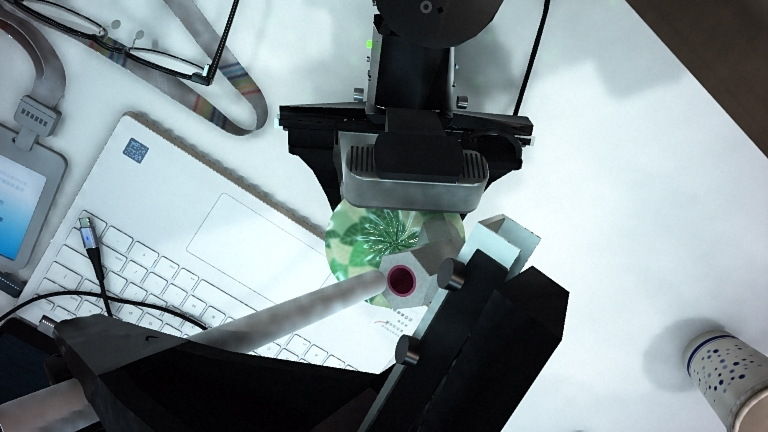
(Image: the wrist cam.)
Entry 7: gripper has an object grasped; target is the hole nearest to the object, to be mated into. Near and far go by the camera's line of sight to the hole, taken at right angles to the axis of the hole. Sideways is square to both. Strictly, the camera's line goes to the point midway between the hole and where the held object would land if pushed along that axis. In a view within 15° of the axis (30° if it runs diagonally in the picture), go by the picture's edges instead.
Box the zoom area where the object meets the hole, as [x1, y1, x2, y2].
[300, 190, 440, 330]
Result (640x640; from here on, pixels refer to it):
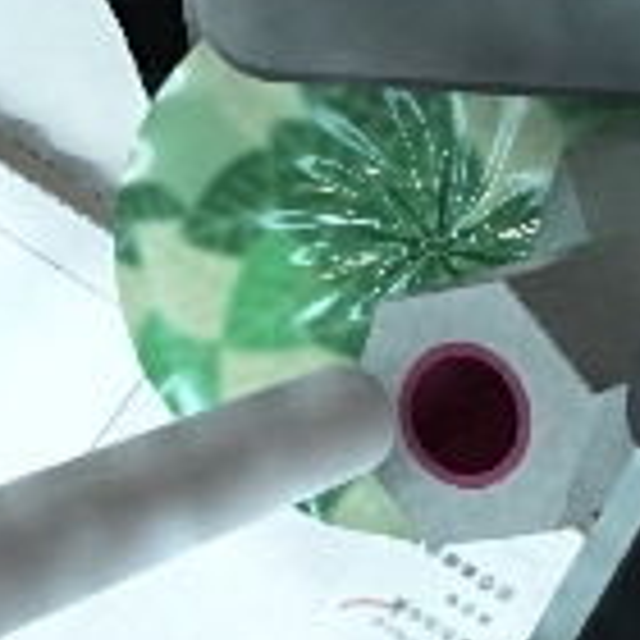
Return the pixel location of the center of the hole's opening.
[464, 415]
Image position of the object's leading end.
[345, 419]
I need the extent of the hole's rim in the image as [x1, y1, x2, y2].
[410, 355, 518, 475]
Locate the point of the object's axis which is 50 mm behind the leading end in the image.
[39, 543]
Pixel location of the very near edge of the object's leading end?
[390, 401]
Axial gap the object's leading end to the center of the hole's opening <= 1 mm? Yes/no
no
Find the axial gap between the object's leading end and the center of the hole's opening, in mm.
17.8 mm
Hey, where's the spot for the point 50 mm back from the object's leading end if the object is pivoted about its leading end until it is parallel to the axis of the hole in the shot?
[41, 529]
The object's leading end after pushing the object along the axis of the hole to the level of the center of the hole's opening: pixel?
[428, 388]
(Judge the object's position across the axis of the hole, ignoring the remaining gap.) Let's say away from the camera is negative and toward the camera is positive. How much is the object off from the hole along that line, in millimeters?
-2.9 mm
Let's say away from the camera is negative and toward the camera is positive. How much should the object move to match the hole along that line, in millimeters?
+2.9 mm
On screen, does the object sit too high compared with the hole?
Yes
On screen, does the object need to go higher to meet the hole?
No
